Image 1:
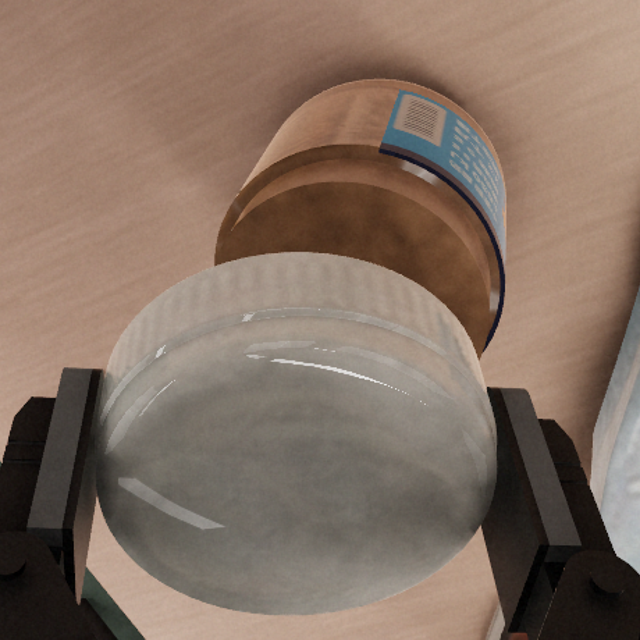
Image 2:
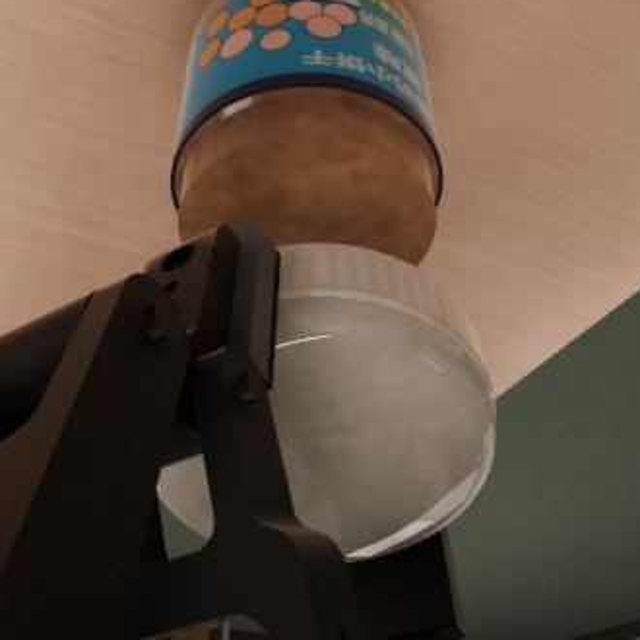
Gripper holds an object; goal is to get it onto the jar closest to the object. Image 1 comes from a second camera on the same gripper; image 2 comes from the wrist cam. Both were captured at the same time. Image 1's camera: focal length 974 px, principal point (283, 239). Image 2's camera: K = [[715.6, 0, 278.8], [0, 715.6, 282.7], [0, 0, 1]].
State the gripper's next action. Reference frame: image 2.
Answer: Swing the object's tail end 16° to the far side, pivoting on its leading end. Move the object 1.2 mm left and 4.5 mm to the near side. Then guide it straight on.
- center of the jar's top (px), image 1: (346, 311)
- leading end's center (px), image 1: (292, 401)
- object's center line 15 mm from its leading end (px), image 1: (296, 463)
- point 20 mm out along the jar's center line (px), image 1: (331, 360)
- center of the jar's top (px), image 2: (306, 233)
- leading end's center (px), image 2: (313, 379)
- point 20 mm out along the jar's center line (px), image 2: (307, 300)
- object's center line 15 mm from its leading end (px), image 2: (315, 431)
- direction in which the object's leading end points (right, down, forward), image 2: [0.02, -0.59, 0.81]
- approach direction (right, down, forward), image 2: [0.01, -0.79, 0.61]
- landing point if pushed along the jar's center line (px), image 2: (311, 245)
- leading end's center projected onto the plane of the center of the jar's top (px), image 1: (326, 303)
